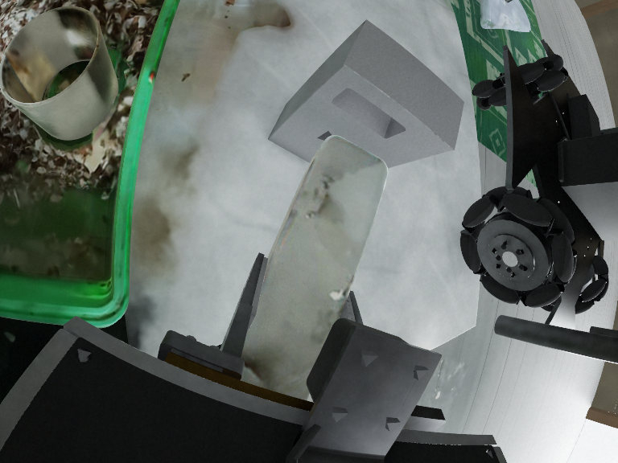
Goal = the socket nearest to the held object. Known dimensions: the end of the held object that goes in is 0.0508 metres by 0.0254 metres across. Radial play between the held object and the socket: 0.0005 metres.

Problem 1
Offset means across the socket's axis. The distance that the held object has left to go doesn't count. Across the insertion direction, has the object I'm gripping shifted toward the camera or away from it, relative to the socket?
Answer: It has shifted away from the camera.

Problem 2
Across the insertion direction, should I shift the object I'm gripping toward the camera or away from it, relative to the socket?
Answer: I should shift it toward the camera.

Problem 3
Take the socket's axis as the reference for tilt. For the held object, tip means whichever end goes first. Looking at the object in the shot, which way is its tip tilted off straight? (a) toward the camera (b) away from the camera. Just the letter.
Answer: b

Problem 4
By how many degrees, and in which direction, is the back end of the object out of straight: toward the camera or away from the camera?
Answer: 7.1°, toward the camera

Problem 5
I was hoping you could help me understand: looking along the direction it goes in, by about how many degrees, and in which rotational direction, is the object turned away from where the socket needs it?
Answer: 10.1° counterclockwise

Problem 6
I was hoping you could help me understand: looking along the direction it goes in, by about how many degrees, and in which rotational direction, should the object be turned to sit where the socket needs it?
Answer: 10.1° clockwise

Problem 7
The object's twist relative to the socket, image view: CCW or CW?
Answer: CCW
